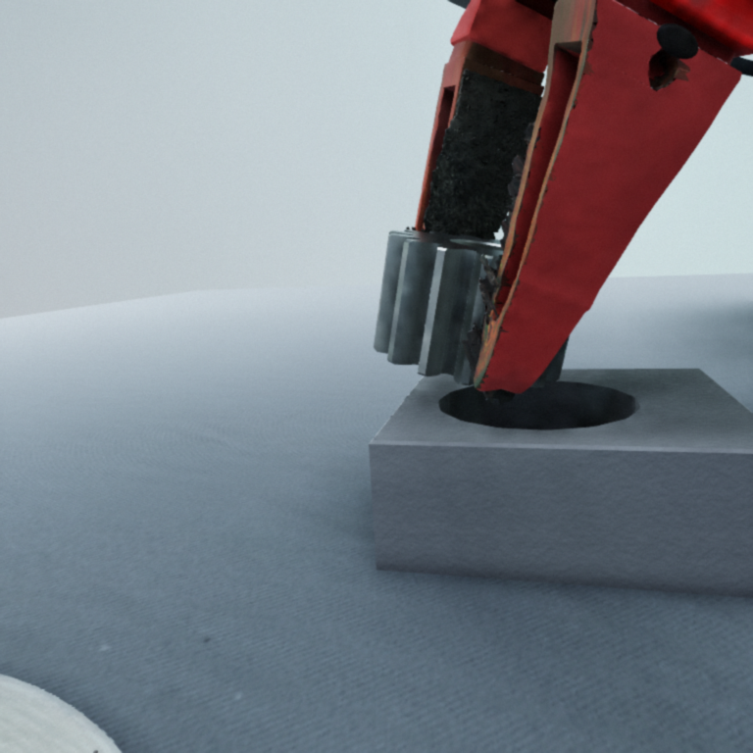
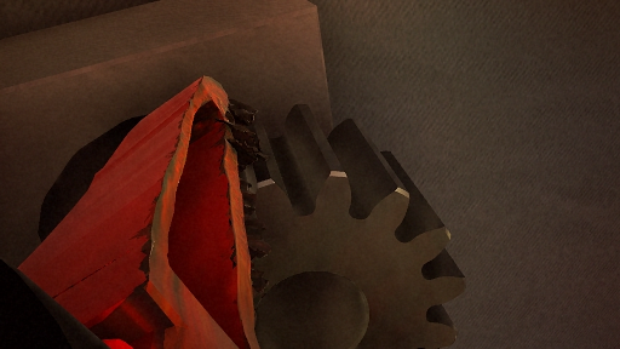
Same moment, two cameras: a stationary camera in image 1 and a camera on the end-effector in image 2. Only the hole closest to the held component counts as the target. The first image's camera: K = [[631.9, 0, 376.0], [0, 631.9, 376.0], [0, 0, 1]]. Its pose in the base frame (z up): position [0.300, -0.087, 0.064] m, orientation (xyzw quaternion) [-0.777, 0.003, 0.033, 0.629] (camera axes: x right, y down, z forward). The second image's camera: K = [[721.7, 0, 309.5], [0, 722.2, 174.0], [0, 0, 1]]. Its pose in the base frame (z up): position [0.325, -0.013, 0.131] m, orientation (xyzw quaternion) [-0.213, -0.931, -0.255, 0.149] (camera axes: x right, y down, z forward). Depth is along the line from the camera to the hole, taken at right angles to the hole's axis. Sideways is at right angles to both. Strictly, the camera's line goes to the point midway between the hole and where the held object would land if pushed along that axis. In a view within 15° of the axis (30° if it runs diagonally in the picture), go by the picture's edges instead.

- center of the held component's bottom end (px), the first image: (465, 357)
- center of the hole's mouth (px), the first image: (535, 401)
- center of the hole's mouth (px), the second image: (175, 232)
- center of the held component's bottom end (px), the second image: (281, 228)
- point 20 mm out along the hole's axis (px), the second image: (207, 298)
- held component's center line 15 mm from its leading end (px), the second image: (297, 278)
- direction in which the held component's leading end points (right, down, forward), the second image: [-0.18, -0.41, 0.89]
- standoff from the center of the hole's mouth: 10 mm
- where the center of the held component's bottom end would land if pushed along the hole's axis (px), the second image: (260, 199)
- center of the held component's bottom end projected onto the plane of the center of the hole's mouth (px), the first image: (466, 401)
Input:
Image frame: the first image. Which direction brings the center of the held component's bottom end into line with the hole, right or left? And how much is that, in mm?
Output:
15 mm right
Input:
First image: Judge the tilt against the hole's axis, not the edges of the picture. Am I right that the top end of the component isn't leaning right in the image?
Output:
No
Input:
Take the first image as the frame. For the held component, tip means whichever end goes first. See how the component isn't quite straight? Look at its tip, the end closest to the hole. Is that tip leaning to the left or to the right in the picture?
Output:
Left
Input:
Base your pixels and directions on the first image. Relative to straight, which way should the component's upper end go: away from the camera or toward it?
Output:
Its upper end should go away from the camera.
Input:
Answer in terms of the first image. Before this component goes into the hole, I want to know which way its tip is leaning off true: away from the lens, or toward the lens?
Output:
Away from the lens
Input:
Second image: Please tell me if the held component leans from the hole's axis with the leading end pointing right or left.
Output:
right
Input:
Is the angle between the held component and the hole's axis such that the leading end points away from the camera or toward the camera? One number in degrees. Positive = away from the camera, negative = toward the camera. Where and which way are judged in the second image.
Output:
6
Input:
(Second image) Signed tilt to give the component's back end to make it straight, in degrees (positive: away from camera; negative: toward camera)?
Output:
+6°
